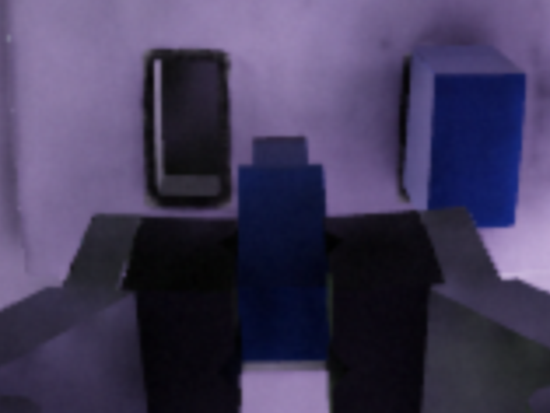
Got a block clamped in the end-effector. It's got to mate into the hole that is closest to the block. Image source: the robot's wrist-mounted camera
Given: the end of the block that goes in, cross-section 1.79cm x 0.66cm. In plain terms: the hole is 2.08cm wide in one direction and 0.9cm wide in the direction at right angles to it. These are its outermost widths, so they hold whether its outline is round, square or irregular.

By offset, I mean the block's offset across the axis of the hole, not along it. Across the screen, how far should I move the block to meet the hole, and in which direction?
12.9 mm to the left
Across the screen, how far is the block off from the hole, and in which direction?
12.9 mm to the right
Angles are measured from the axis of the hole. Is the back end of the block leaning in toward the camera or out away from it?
away
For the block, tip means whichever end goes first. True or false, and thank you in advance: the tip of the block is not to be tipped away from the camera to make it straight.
False
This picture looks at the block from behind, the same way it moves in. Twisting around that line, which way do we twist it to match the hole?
Clockwise.
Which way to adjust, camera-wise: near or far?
Near.
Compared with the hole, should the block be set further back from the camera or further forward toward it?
Further forward
